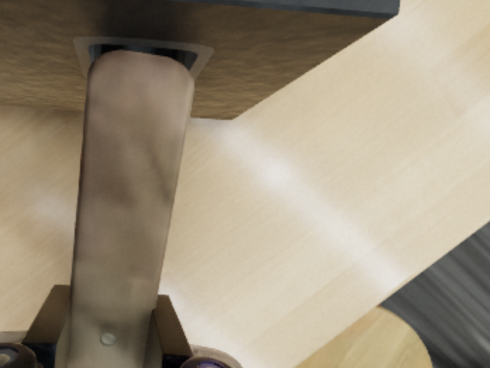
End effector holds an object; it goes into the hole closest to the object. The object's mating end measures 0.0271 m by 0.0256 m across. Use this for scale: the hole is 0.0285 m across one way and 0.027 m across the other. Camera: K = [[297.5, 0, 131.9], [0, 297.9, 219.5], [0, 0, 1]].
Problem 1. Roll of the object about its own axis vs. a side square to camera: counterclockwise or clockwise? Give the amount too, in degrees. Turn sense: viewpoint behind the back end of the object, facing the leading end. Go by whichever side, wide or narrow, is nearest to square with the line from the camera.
Clockwise, 2°
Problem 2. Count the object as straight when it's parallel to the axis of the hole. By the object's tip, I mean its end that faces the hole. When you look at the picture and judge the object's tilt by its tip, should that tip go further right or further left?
The tip should go further left.
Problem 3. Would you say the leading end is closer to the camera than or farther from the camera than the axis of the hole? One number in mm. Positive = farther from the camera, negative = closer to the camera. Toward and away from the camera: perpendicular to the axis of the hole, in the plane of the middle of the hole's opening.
-3.8
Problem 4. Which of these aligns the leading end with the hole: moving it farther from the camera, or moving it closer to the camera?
Farther
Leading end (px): (141, 70)
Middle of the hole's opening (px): (140, 71)
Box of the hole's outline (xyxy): [88, 44, 196, 89]
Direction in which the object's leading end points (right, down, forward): [0.12, -0.99, -0.10]
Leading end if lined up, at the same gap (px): (139, 76)
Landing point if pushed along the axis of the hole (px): (141, 65)
